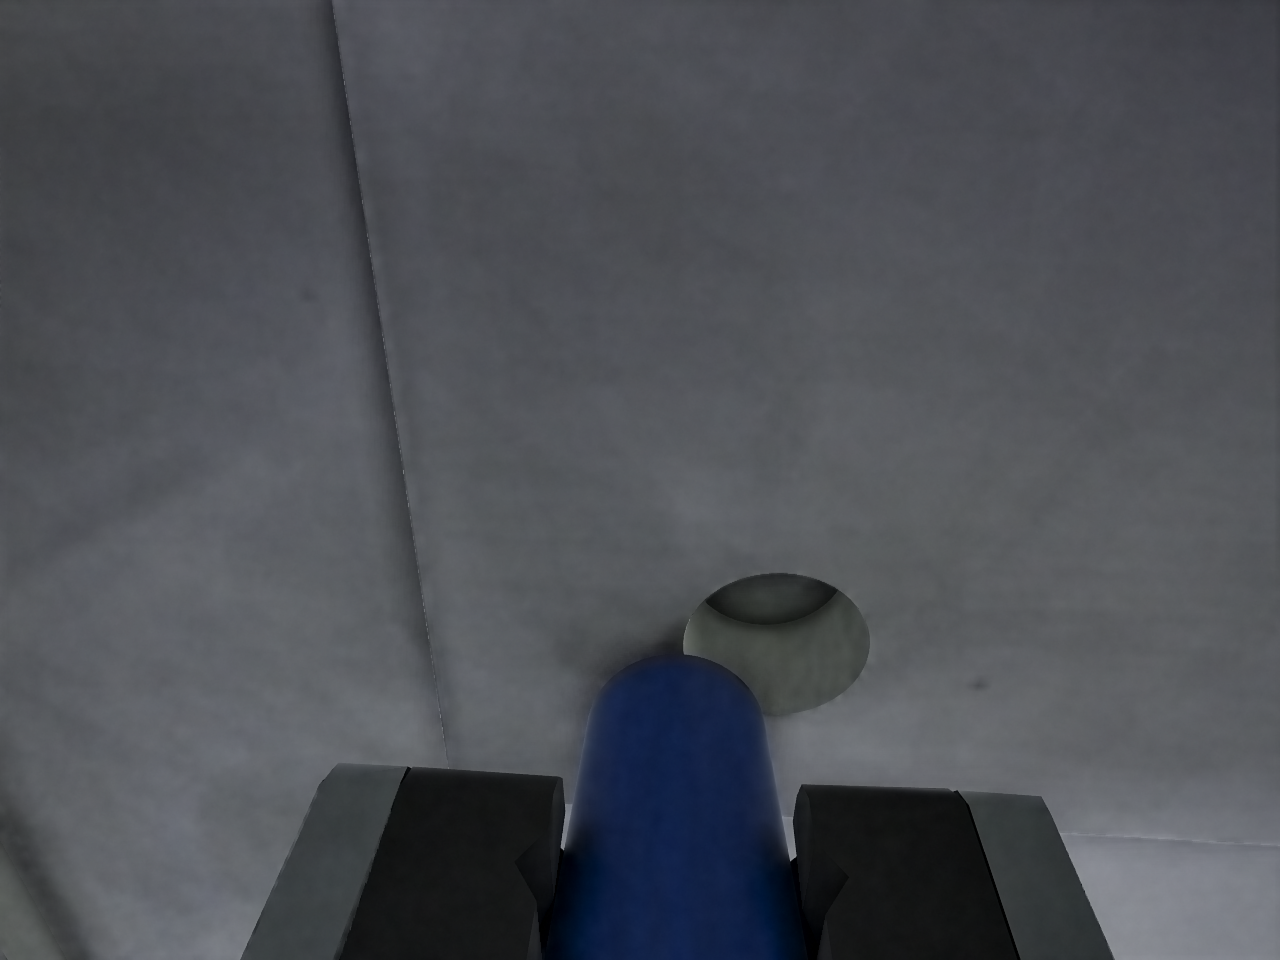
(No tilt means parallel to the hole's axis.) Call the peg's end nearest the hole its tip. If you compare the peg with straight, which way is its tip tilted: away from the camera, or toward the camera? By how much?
Away from the camera, 15 degrees
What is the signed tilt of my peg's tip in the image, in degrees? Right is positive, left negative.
-2°
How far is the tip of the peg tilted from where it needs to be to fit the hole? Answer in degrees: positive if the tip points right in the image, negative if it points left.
-2°
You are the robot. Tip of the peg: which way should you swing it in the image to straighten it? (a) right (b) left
a
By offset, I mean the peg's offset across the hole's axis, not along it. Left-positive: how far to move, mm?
-9 mm
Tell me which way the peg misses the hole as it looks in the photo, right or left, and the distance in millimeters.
Left, 9 millimeters
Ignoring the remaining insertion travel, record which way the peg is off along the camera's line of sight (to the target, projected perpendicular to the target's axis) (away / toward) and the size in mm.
Away, 5 mm
